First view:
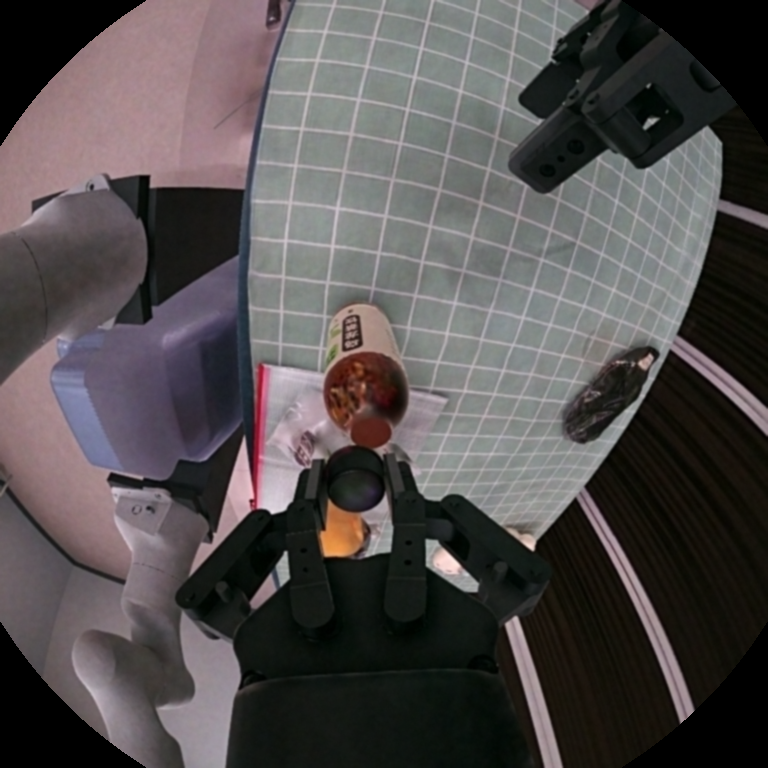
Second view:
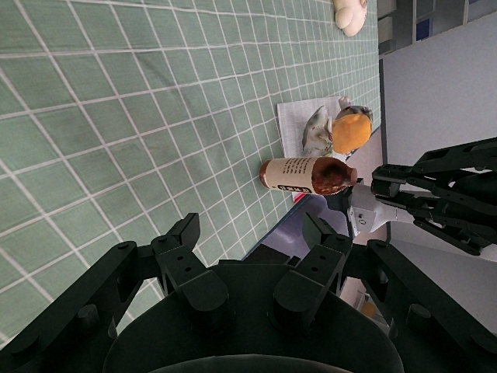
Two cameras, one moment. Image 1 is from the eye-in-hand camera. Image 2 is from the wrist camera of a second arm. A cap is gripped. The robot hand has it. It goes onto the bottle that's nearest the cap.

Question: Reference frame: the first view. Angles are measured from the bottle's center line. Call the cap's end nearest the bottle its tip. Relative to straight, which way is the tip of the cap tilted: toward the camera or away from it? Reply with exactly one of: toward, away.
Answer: away
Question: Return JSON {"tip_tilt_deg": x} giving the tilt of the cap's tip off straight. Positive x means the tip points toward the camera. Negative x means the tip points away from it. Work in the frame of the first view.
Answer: {"tip_tilt_deg": -13.6}
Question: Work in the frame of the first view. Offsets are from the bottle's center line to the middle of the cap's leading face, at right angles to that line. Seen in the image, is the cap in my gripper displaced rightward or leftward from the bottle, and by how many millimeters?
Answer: Leftward, 12 mm
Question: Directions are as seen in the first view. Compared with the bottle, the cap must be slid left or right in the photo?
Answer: Right
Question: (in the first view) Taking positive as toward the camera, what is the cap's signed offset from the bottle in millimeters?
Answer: -2 mm
